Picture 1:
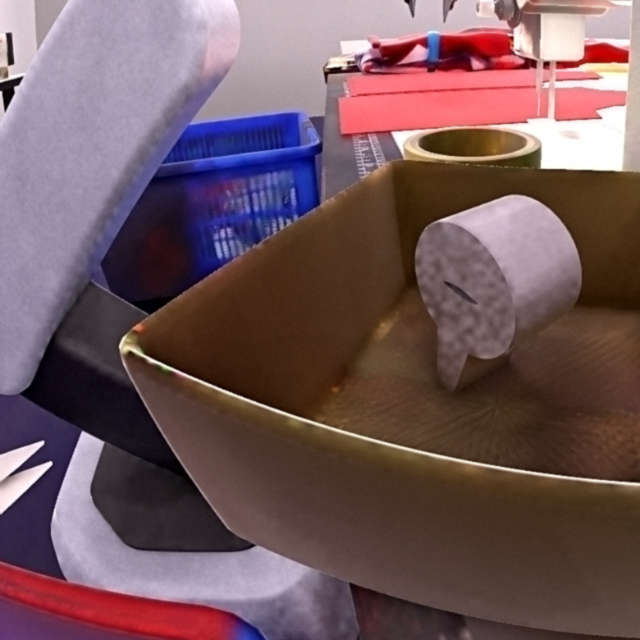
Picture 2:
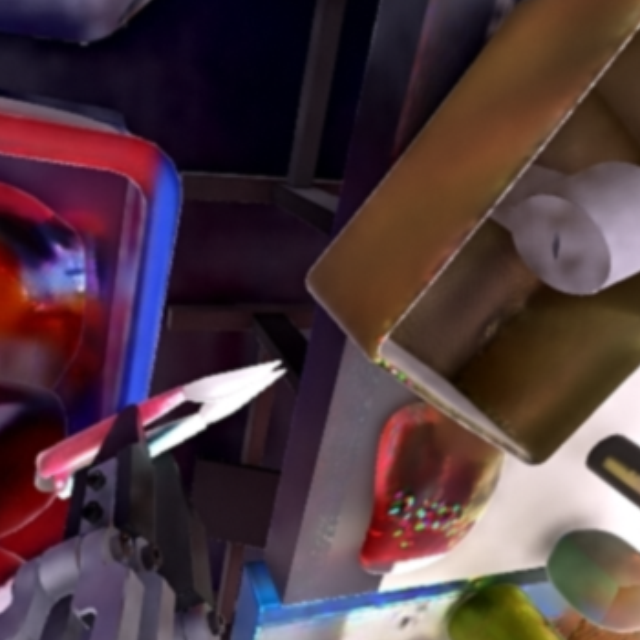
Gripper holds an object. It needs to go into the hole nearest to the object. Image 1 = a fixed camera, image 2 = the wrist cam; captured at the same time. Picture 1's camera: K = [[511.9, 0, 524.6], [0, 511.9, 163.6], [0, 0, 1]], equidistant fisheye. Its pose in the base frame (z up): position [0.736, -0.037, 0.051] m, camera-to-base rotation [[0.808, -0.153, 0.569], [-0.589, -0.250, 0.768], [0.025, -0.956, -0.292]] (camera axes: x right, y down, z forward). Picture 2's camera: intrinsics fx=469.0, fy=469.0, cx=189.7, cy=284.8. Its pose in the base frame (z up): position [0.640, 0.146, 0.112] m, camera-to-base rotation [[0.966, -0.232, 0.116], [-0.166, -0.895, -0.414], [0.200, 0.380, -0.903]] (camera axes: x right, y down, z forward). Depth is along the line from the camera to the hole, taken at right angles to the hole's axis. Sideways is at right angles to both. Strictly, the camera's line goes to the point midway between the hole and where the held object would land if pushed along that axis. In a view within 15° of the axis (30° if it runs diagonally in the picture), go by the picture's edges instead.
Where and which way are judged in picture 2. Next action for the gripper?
Swing the object's back end 10 deg toward the camera, pivoting on its leading end. Shift the object 2.6 mm down in the image and 2.5 mm away from the camera. Then push it straight in.
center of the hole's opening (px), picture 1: (460, 292)
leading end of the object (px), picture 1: (47, 452)
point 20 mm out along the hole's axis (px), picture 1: (400, 321)
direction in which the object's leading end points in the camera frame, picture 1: [0.56, -0.35, 0.75]
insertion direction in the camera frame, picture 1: [0.66, -0.20, 0.72]
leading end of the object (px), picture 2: (283, 365)
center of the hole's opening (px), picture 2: (556, 245)
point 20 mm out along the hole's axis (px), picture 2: (507, 268)
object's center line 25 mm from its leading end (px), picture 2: (220, 395)
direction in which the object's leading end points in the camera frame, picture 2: [0.87, -0.46, -0.15]
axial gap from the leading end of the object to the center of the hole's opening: 109.1 mm
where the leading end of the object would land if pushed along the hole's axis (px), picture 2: (556, 236)
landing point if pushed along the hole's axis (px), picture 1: (451, 286)
